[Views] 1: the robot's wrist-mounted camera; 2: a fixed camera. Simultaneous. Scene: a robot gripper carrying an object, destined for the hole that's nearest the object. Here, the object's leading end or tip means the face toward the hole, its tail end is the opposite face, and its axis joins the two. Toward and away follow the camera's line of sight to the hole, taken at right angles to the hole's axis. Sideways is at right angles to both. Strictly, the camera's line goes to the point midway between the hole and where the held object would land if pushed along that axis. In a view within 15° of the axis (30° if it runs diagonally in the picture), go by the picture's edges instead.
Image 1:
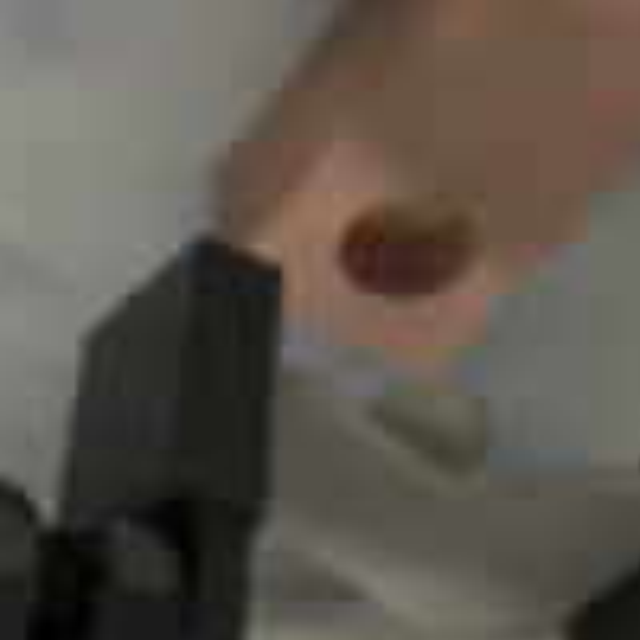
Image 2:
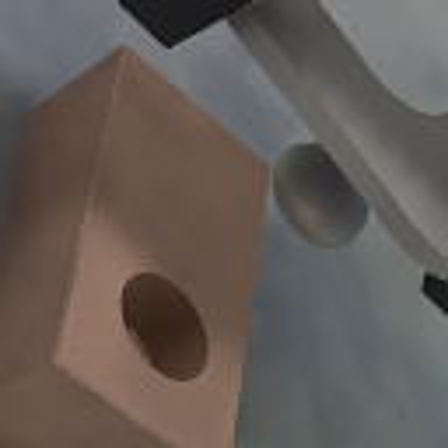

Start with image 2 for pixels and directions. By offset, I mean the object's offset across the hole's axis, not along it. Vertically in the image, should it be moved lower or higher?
Lower
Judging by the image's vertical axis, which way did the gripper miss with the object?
Up
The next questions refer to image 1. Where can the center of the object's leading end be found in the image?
(419, 405)
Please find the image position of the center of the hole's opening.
(407, 250)
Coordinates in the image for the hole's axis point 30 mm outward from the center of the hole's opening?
(432, 494)
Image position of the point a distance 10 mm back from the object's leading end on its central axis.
(429, 496)
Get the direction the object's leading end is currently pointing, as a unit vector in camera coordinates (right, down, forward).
[-0.07, -0.58, 0.81]
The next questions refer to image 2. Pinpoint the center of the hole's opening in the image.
(165, 326)
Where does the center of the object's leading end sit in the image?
(295, 210)
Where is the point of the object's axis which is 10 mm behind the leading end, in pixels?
(363, 169)
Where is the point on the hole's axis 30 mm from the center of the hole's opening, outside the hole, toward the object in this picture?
(357, 211)
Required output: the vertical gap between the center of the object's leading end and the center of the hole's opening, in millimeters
22.8
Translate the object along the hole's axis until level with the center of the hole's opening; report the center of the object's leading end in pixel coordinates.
(153, 297)
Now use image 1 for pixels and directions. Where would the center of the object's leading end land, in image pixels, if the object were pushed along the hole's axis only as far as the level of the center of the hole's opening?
(402, 224)
